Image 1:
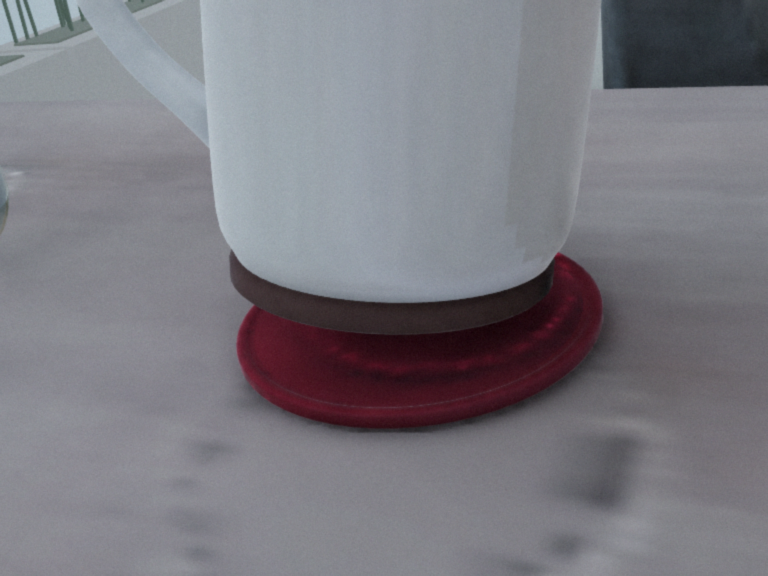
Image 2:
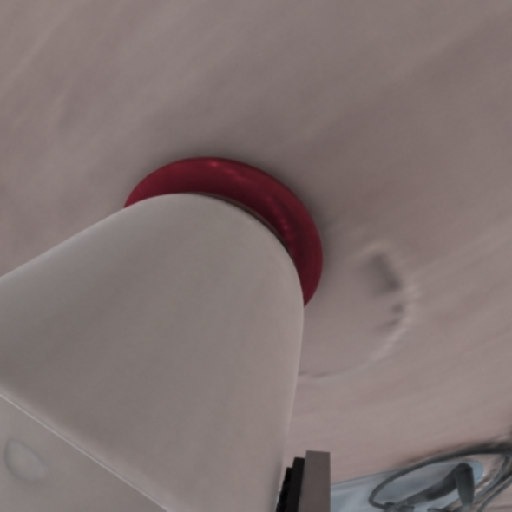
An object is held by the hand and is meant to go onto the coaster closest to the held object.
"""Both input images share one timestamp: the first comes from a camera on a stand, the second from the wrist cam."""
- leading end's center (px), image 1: (391, 272)
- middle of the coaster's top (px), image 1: (416, 308)
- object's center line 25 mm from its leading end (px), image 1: (393, 168)
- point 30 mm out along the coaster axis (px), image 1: (399, 192)
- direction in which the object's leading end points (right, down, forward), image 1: [-0.01, 0.93, 0.36]
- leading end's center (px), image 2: (203, 282)
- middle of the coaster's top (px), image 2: (214, 259)
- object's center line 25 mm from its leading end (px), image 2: (181, 315)
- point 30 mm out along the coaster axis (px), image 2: (192, 307)
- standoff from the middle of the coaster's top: 10.6 mm
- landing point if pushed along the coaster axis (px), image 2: (210, 266)
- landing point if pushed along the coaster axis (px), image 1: (397, 311)
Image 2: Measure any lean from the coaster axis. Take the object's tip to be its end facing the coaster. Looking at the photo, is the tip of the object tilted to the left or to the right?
To the right.
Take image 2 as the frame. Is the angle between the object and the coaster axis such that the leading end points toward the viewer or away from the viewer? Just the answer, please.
away
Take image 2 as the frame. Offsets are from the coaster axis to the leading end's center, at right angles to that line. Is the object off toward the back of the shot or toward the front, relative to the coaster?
Toward the back
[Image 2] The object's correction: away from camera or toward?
Toward the camera.
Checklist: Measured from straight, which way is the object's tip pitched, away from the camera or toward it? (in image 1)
The tip is pitched 6° toward the camera.
